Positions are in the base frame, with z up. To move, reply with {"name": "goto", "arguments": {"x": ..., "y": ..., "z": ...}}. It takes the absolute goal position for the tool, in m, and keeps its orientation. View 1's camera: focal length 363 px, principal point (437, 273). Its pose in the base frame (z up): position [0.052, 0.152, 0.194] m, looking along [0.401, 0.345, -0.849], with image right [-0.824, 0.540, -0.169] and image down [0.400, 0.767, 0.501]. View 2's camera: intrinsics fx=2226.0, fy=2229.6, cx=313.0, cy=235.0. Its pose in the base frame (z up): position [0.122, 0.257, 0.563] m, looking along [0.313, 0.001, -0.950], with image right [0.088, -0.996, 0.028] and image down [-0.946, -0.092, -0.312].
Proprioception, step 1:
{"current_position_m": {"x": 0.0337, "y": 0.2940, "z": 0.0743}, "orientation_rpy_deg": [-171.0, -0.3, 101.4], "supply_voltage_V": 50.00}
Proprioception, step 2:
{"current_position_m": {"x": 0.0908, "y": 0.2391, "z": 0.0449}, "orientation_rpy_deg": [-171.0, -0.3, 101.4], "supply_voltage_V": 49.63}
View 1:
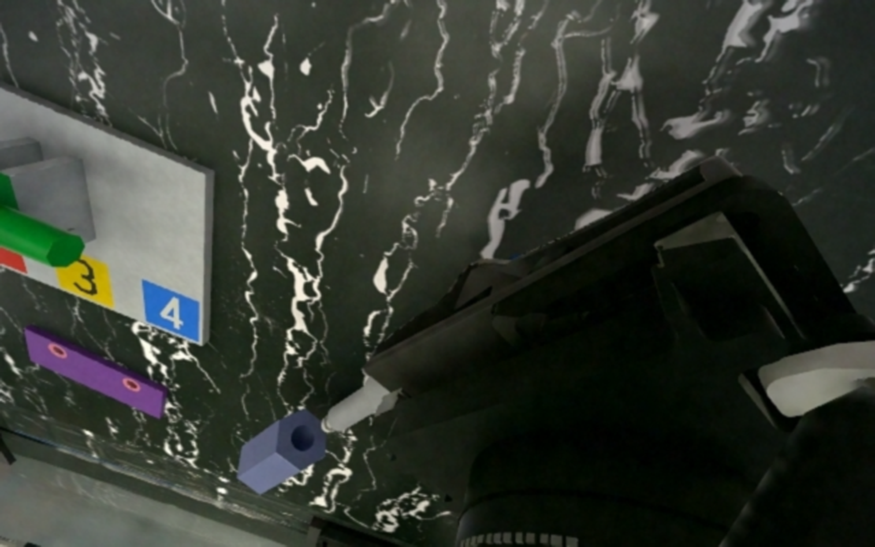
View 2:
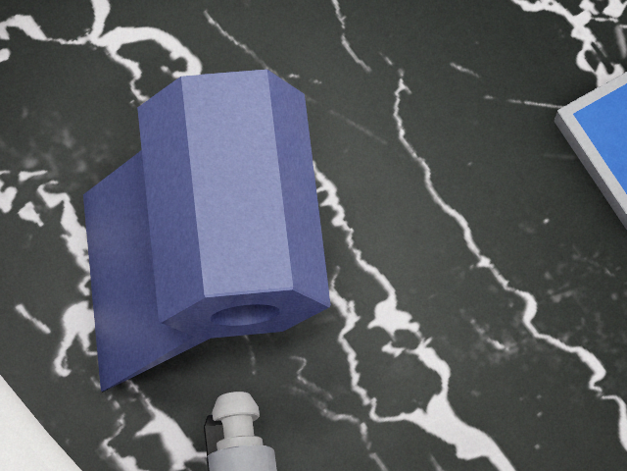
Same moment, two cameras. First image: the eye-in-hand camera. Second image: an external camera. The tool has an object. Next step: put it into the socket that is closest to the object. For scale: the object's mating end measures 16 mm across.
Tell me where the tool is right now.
{"x": 0.0908, "y": 0.2391, "z": 0.0449}
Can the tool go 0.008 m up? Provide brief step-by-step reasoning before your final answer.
Now at {"x": 0.0908, "y": 0.2391, "z": 0.0449}
Move by {"x": 0.0000, "y": 0.0000, "z": 0.0080}
x: 0.0908 + 0.0000 = 0.0908
y: 0.2391 + 0.0000 = 0.2391
z: 0.0449 + 0.0080 = 0.0529
Answer: {"name": "goto", "arguments": {"x": 0.0908, "y": 0.2391, "z": 0.0529}}
